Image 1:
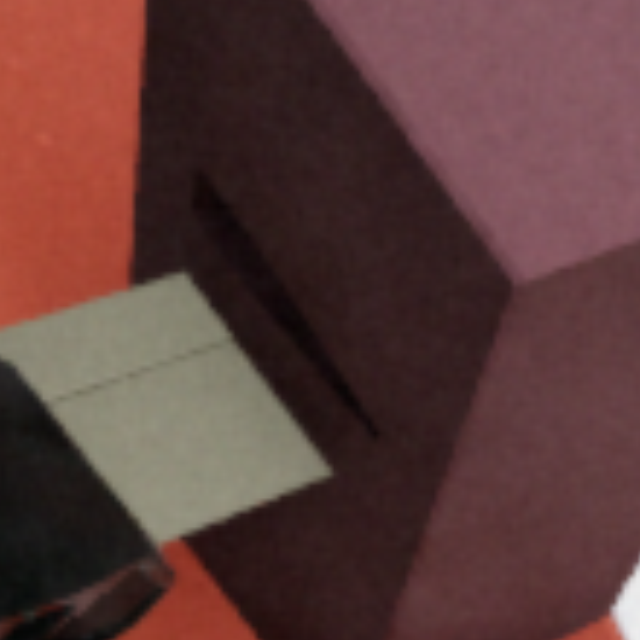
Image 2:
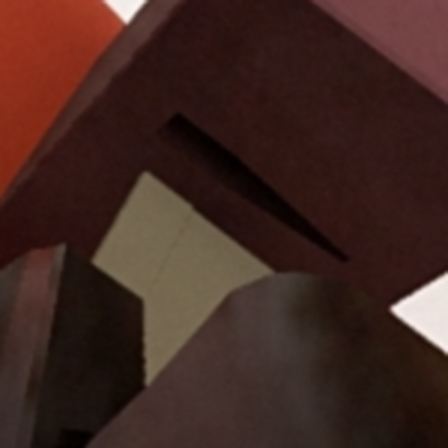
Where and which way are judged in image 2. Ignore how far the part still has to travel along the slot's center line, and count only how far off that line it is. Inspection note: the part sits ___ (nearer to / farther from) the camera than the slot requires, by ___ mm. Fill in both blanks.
Farther from, 6.8 mm
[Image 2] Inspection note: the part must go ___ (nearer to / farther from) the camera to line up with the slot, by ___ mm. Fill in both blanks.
Nearer to, 6.8 mm
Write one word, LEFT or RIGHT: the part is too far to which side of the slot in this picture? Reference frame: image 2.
LEFT
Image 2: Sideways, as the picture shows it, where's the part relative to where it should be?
Too far left
